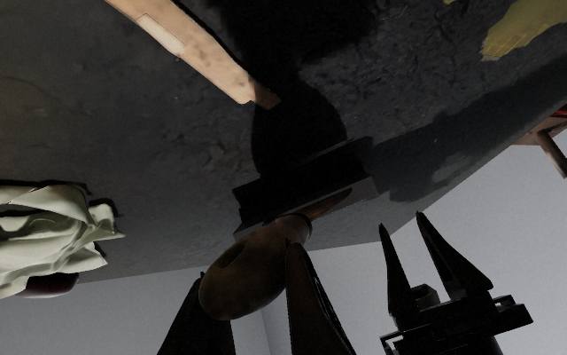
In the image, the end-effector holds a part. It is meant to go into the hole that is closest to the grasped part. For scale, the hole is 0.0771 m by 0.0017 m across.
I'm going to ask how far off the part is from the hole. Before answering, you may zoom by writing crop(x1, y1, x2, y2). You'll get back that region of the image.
crop(150, 55, 450, 355)
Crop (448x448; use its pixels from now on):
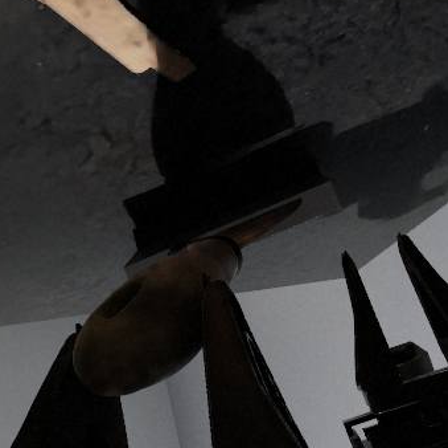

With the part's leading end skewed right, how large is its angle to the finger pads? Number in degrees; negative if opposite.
1

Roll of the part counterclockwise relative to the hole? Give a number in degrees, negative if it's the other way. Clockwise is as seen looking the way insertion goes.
2

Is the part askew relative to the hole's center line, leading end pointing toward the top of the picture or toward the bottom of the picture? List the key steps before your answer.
Leading end at x=234, y=229
50 mm back along its center line: x=223, y=244
If it were straight, that would be at x=233, y=251
The difference has a component of 6.2 px toward the top of the picture
At about 2.27 px/mm, that's 6.2 / 2.27 = 2.7 mm
Its tail end leans asin(2.7 / 50) = 3° that way, so its leading end points toward the bottom of the picture
Answer: down

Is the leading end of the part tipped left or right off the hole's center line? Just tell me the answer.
right

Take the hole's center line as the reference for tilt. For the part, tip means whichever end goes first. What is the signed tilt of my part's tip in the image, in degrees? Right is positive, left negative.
5°

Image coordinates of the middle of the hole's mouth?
x=233, y=227

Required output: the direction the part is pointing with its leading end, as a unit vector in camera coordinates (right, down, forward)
[0.16, -0.05, 0.99]

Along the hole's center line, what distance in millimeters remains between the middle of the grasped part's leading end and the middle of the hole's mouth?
Unclear when looking along the axis: about 0 to 19 mm. A look from the side would help.

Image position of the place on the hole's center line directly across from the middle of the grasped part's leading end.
x=233, y=228

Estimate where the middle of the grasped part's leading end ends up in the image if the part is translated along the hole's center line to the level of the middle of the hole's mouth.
x=234, y=228

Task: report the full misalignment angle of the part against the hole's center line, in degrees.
6°
